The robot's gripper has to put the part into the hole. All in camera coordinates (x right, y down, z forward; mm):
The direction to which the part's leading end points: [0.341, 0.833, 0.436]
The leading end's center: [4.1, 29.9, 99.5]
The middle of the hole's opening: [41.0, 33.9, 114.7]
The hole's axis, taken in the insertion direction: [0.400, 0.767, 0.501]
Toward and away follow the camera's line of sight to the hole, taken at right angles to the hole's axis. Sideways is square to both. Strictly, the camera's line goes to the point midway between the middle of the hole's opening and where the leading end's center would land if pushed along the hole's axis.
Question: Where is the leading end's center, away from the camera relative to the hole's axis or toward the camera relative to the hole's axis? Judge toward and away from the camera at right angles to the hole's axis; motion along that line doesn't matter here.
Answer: toward
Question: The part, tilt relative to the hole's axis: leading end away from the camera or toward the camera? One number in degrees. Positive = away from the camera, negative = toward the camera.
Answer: -4.5
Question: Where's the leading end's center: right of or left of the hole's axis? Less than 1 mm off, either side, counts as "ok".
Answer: left
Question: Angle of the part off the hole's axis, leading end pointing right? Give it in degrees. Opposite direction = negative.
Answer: -4.5
